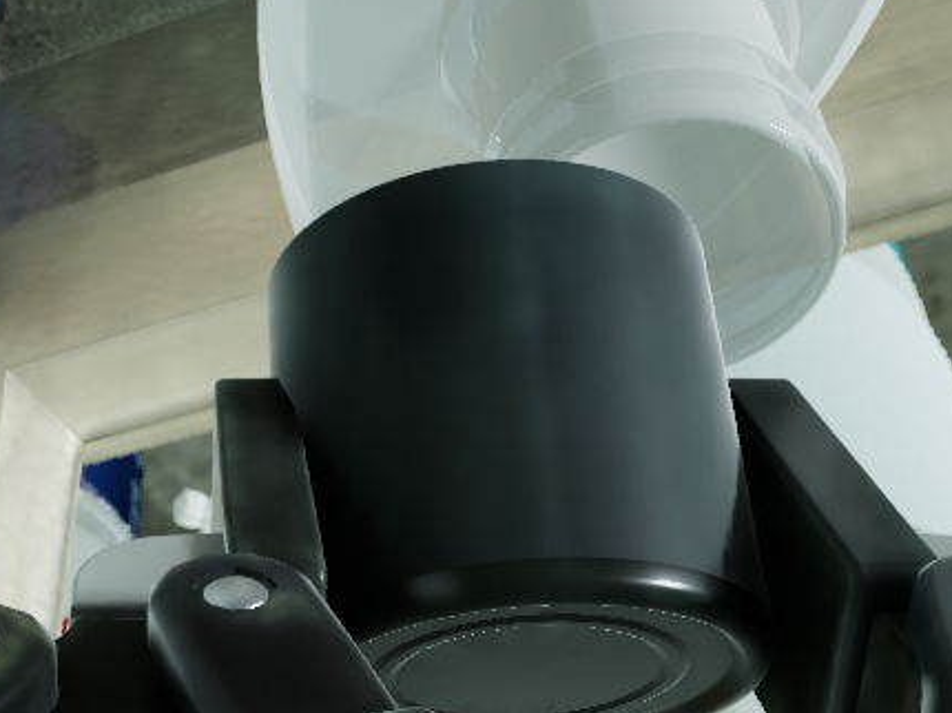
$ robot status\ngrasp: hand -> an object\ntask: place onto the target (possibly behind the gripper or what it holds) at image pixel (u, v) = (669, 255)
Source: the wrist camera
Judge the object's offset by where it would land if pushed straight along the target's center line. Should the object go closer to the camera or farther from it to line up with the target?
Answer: Farther
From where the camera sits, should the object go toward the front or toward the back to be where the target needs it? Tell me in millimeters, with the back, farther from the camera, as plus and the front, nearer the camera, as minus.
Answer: +8.0 mm
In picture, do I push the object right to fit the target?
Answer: Yes
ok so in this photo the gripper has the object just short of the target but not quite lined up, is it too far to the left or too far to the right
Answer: too far to the left
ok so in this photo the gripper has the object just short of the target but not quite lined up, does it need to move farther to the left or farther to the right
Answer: farther to the right
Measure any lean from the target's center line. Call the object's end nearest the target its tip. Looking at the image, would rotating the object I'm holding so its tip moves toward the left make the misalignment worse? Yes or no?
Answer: No
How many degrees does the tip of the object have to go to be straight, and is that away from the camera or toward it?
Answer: 19°, away from the camera
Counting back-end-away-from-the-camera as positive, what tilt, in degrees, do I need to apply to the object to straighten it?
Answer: -19 degrees
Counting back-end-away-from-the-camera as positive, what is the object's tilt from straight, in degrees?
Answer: 19 degrees
